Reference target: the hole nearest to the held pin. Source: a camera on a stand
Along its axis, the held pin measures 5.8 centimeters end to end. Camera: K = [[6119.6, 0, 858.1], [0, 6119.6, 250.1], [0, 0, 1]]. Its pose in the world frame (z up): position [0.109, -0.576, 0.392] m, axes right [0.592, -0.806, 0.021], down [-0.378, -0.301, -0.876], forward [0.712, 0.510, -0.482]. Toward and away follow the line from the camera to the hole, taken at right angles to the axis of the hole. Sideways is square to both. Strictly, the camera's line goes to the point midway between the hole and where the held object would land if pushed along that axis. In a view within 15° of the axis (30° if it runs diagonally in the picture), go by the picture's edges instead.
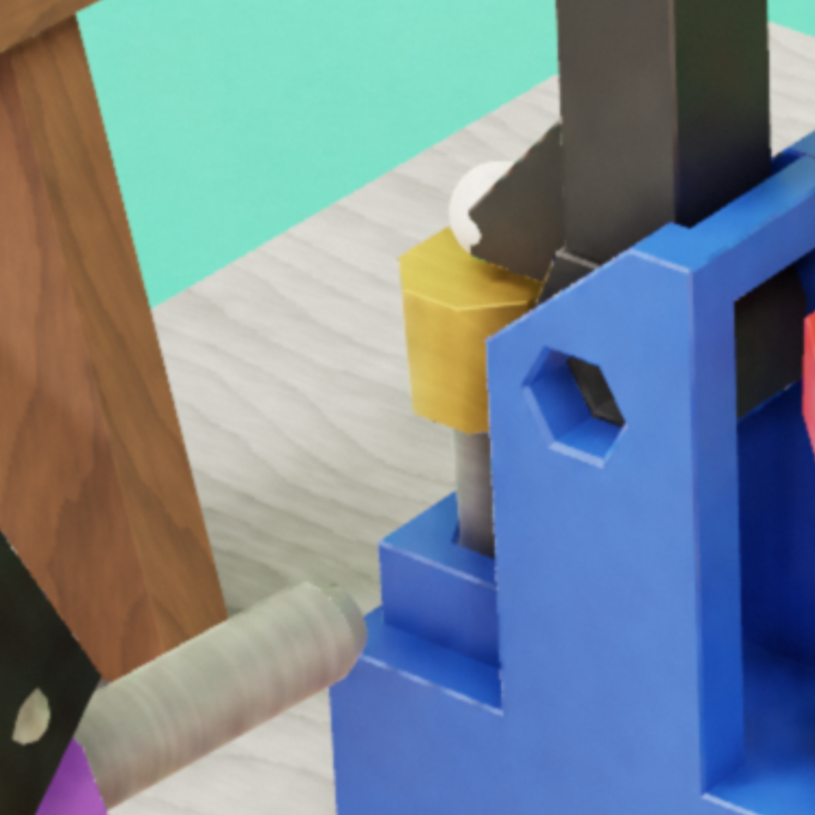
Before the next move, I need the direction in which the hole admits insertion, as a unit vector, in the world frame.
[1.00, 0.00, 0.03]
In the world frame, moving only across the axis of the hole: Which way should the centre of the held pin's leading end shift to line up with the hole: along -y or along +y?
+y
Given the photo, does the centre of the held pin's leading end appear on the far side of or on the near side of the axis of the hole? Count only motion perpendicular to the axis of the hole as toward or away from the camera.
near side
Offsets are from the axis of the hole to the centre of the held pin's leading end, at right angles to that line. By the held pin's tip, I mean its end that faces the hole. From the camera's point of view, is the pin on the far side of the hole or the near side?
The near side
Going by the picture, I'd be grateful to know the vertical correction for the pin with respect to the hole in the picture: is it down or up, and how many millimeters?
Up, 3.4 mm
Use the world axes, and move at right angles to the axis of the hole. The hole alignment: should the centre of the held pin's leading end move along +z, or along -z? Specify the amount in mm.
1.7 mm +z
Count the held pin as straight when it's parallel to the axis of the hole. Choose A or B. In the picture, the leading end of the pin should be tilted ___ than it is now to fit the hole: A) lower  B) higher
B
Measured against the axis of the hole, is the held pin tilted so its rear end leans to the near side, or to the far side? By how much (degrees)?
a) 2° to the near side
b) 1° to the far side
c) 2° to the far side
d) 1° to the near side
c
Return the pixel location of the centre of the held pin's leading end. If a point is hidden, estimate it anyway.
[339, 619]
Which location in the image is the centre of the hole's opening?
[574, 406]
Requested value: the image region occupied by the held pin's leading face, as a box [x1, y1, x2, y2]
[305, 575, 373, 663]
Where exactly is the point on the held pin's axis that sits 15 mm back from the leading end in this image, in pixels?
[194, 700]
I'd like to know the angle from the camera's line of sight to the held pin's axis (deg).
54
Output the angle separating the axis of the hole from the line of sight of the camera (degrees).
49
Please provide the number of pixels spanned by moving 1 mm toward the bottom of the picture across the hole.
12.7
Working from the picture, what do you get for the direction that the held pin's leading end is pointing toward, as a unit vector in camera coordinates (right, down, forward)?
[0.65, -0.35, 0.67]
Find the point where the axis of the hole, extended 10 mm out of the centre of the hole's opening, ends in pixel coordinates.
[494, 460]
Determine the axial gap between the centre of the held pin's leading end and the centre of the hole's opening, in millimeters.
32.2
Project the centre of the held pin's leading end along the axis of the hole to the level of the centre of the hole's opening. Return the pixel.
[606, 438]
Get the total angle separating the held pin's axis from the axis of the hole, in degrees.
5
